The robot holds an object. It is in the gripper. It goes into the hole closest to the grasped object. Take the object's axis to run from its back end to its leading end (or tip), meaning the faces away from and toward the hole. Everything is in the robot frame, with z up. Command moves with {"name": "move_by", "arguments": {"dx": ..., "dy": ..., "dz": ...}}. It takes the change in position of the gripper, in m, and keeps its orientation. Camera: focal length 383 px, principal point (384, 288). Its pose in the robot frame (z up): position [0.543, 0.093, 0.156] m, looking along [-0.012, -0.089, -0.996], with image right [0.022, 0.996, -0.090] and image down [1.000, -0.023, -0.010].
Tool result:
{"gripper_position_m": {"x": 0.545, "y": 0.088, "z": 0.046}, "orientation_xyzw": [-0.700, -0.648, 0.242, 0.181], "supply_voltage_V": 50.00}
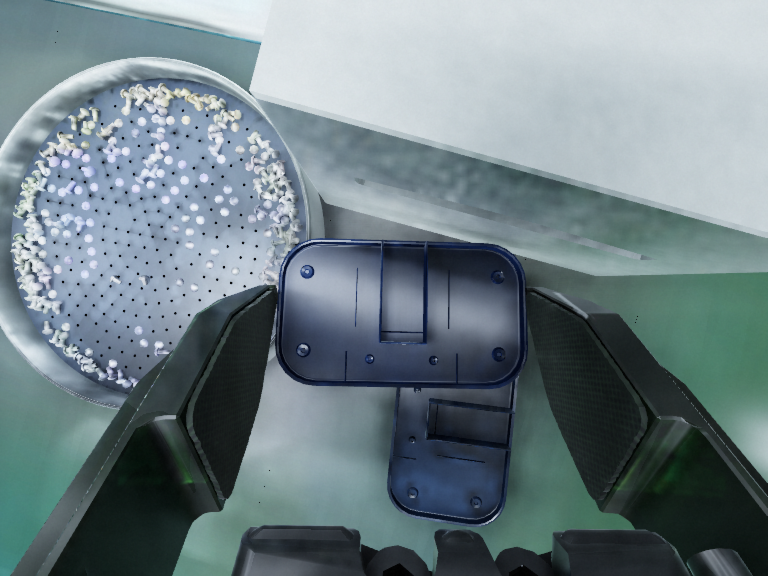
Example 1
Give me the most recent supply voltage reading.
50.00 V
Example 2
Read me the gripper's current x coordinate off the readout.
0.545 m
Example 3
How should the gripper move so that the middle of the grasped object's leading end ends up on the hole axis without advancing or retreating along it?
{"name": "move_by", "arguments": {"dx": 0.006, "dy": 0.022, "dz": 0.020}}
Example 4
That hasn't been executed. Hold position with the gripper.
{"name": "move_by", "arguments": {"dx": 0.000, "dy": 0.000, "dz": 0.000}}
